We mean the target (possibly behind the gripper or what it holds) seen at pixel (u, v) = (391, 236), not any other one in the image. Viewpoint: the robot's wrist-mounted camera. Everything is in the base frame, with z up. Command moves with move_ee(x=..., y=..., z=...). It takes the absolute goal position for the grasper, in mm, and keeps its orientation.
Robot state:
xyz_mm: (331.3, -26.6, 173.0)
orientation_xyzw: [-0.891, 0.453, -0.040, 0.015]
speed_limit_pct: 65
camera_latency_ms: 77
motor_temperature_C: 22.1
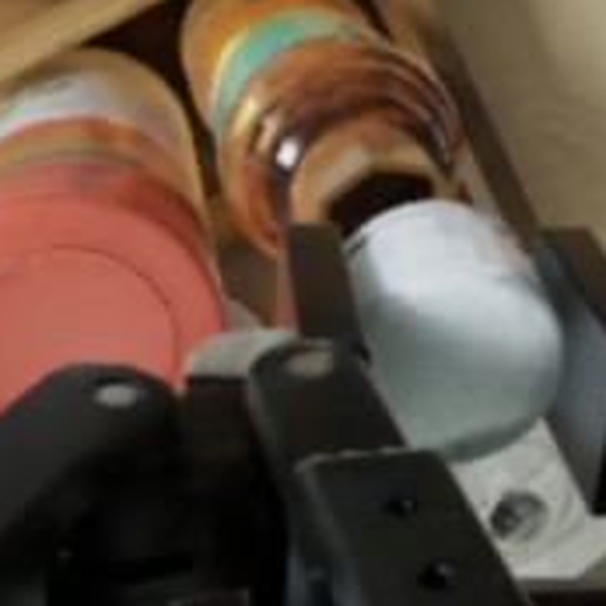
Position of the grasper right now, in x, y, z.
(331.3, -26.6, 173.0)
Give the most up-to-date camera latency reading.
77 ms
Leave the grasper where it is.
move_ee(x=331.3, y=-26.6, z=173.0)
